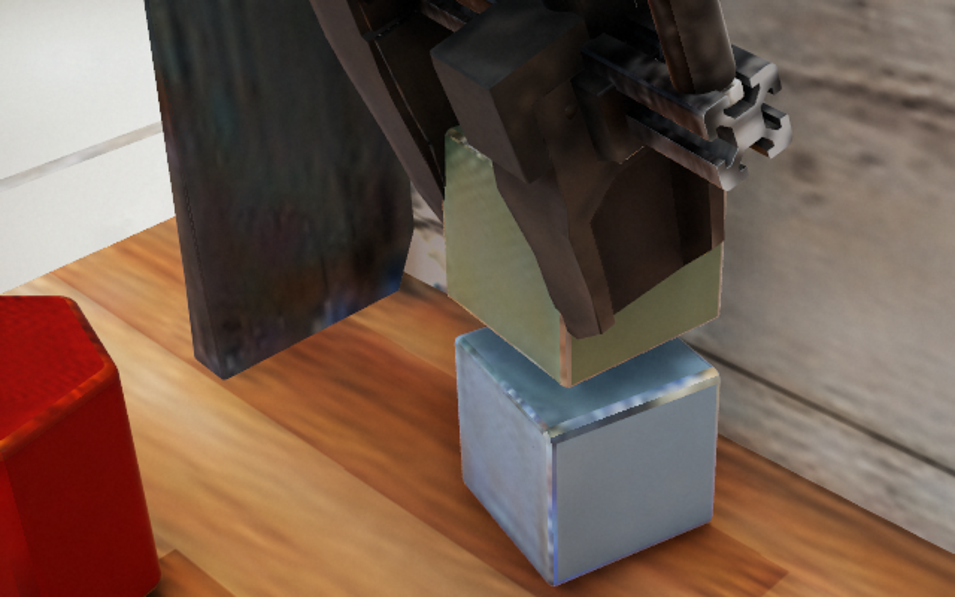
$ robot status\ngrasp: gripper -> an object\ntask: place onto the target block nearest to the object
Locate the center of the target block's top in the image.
(584, 351)
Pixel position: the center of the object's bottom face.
(582, 307)
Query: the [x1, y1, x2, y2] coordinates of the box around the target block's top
[451, 278, 724, 436]
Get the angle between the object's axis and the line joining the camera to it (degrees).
55.9
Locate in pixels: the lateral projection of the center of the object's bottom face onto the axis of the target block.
(584, 322)
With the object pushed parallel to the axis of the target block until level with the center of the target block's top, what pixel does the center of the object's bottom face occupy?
(582, 336)
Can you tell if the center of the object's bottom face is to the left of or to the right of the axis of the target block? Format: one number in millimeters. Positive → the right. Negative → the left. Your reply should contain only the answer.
0
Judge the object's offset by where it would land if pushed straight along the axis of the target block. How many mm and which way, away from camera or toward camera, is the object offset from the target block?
4 mm away from the camera.
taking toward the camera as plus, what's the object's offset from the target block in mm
-4 mm
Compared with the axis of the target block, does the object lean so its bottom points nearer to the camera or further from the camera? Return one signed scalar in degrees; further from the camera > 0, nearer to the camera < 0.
0.5
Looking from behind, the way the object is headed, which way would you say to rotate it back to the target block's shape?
Clockwise.
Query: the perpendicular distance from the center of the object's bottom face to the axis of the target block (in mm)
4
